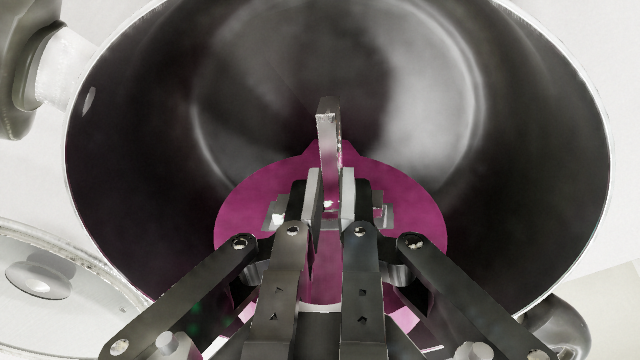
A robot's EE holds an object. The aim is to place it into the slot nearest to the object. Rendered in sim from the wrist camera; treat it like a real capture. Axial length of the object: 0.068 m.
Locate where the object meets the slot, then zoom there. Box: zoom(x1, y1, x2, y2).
zoom(150, 30, 410, 290)
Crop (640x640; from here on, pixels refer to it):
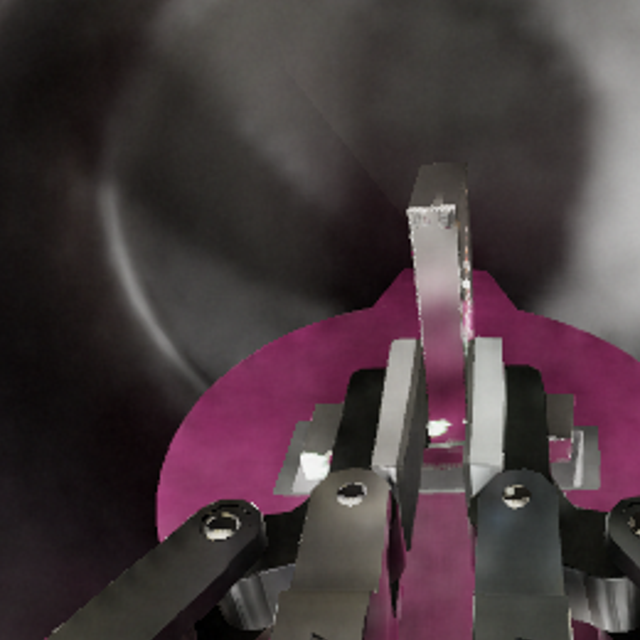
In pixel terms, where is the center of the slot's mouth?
[442, 459]
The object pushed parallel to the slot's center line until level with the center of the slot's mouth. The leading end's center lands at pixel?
[442, 459]
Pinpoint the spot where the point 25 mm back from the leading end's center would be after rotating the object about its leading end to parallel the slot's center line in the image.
[443, 358]
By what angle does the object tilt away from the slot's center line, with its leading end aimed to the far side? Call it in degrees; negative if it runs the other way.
+6.4
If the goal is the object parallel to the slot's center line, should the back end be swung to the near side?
no
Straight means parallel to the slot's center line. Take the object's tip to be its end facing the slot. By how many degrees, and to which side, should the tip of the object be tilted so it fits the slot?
4.9° to the left
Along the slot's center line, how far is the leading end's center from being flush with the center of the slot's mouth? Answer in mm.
3.3 mm
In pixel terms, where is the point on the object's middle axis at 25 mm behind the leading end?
[432, 368]
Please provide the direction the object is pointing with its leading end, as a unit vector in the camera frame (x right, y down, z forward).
[0.09, 0.70, 0.71]
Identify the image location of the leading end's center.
[442, 448]
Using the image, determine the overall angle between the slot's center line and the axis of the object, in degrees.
8.0
